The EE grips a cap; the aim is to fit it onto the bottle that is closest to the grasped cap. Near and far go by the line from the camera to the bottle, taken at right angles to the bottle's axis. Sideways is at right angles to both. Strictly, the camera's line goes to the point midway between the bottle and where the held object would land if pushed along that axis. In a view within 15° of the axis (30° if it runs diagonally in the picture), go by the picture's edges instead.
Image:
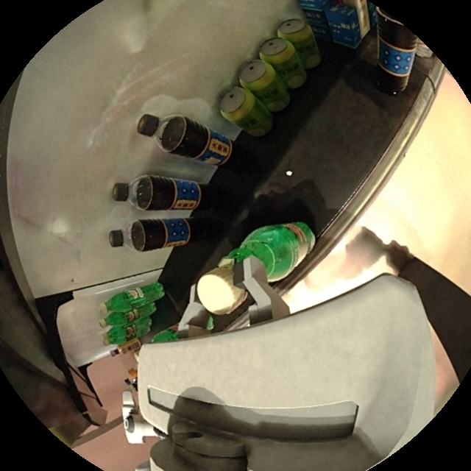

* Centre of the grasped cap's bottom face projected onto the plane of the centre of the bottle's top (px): (235, 282)
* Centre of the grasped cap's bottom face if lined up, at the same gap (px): (223, 275)
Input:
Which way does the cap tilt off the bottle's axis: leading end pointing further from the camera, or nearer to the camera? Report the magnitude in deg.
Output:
Further, 1.5°
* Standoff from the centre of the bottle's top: 9 mm
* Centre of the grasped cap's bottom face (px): (228, 285)
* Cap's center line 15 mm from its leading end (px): (216, 293)
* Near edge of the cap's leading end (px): (244, 278)
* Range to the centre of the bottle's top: 14.2 cm
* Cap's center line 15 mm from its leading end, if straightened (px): (216, 292)
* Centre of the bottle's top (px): (230, 272)
